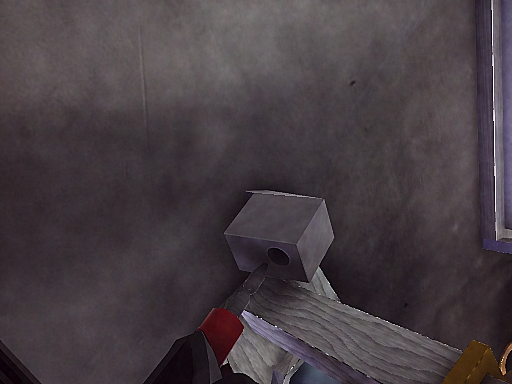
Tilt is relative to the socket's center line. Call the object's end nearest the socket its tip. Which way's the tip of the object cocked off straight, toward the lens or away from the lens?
Away
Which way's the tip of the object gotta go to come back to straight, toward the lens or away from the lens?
Toward
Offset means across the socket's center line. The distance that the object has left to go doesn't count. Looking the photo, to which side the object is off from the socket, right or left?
Left
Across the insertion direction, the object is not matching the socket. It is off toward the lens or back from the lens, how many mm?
Back from the lens, 8 mm.
